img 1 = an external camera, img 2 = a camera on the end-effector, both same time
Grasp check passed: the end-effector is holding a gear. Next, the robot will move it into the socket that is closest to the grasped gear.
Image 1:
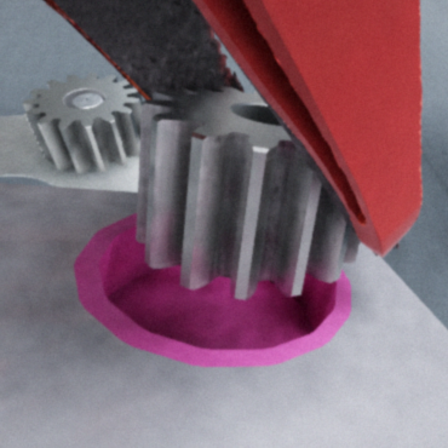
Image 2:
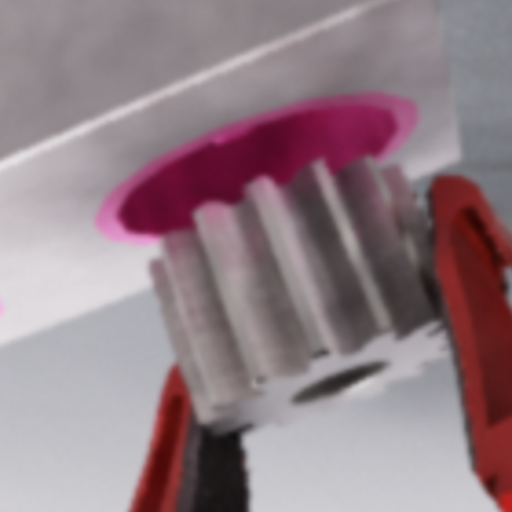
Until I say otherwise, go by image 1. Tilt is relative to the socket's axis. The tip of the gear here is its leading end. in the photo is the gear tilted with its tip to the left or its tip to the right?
right
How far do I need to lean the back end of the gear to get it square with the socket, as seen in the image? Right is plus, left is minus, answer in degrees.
8°
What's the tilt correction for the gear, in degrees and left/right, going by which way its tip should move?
8° left
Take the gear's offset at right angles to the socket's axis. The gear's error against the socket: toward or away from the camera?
Away
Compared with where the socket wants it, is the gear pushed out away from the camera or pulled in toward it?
Pushed out
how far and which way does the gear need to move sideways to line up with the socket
2.8 mm left
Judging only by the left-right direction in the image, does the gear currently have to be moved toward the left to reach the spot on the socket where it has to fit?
Yes
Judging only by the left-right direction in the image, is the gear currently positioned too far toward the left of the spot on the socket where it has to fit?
No
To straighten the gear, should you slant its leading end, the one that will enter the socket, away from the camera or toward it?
toward
